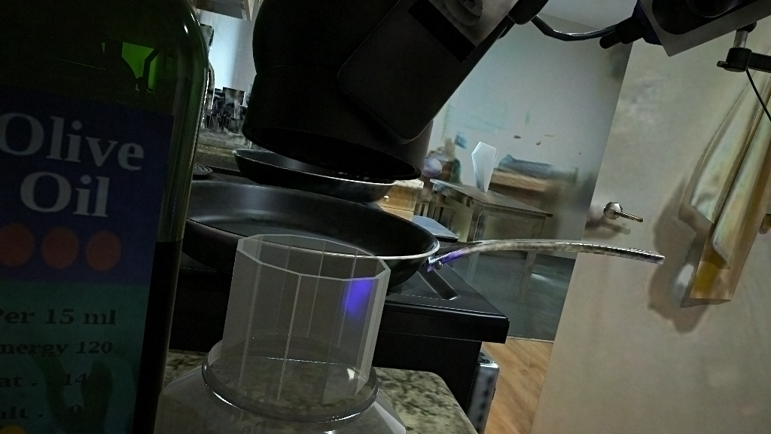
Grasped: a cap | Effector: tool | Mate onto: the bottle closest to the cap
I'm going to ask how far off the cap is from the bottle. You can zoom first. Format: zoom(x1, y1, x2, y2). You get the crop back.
zoom(70, 0, 470, 400)
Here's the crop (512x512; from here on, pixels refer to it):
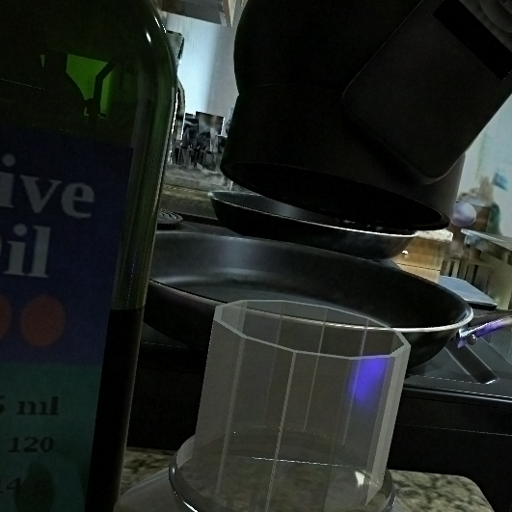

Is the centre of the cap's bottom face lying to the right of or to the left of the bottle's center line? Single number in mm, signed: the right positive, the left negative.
0.1

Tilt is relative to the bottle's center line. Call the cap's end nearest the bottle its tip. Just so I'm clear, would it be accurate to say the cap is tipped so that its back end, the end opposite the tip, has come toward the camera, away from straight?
No

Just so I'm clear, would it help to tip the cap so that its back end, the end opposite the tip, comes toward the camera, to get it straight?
Yes

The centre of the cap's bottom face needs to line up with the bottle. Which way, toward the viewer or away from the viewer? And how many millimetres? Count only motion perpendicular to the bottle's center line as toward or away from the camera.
0.3 mm away

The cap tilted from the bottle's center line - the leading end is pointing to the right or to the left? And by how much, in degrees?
3 degrees left

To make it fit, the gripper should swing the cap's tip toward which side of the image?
Right
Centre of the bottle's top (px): (313, 326)
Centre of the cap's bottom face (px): (336, 200)
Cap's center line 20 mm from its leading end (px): (358, 106)
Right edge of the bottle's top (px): (409, 342)
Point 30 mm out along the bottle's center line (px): (339, 183)
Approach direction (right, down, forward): [-0.20, 0.97, 0.16]
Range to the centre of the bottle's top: 14.5 cm
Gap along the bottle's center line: 26.6 mm
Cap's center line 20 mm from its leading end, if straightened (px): (355, 100)
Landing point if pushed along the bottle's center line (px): (313, 326)
